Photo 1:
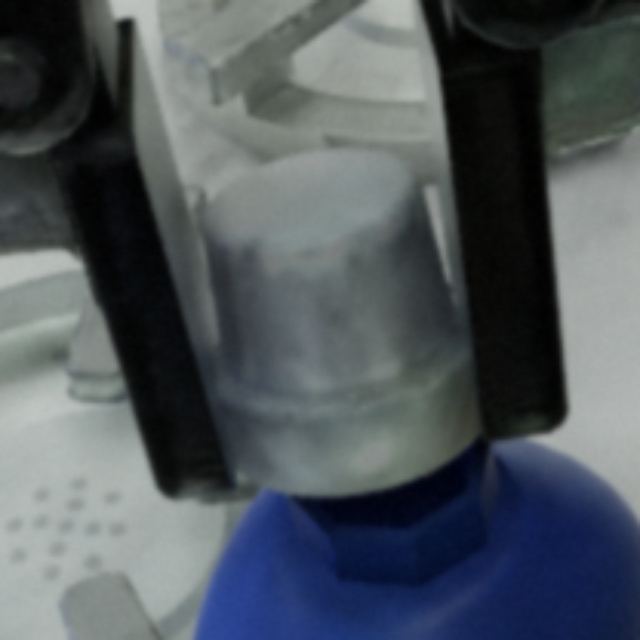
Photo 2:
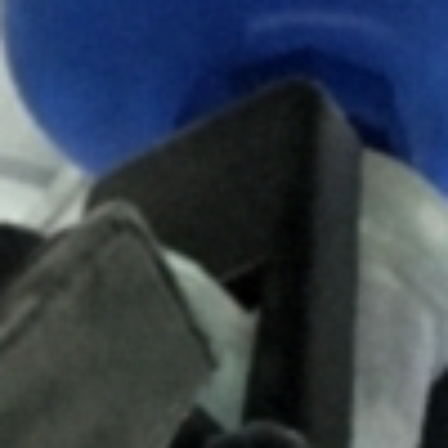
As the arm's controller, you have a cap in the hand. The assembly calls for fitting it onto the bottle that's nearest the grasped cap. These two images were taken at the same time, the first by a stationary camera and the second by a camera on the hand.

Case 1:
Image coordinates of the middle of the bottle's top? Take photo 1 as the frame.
(387, 460)

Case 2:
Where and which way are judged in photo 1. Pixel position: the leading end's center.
(357, 423)

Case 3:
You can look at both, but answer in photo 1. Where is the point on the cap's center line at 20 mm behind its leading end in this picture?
(315, 230)

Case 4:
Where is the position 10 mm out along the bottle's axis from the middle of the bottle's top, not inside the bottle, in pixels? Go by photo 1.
(371, 386)

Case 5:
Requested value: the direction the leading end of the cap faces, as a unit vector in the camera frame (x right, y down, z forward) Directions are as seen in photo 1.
[0.23, 0.85, 0.48]

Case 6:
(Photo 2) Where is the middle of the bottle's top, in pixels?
(307, 187)

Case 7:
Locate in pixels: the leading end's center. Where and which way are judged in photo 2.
(317, 242)

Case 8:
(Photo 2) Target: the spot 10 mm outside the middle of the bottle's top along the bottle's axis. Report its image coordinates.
(319, 263)

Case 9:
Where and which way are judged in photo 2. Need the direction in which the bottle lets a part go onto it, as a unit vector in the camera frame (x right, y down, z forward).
[-0.16, -0.49, 0.86]

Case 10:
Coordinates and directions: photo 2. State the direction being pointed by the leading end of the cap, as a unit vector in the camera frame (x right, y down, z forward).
[0.05, -0.60, 0.80]

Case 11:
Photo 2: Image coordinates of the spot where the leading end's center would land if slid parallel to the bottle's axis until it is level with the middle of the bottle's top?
(312, 206)

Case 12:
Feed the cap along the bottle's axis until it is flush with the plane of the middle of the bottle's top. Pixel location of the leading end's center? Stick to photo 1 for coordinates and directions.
(365, 458)

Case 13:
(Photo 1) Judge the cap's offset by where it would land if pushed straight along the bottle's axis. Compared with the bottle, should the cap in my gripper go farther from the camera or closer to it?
It should go closer to the camera.

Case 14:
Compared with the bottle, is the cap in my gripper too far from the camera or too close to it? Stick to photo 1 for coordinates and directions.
It's too far from the camera.

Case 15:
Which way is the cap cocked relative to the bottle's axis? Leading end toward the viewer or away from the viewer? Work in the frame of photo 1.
Toward

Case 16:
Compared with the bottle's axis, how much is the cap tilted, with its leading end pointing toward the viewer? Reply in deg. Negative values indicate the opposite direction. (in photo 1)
14

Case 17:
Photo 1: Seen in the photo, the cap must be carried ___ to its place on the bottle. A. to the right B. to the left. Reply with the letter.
A

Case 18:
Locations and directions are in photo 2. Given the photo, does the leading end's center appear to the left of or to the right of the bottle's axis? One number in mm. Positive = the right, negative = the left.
0.2
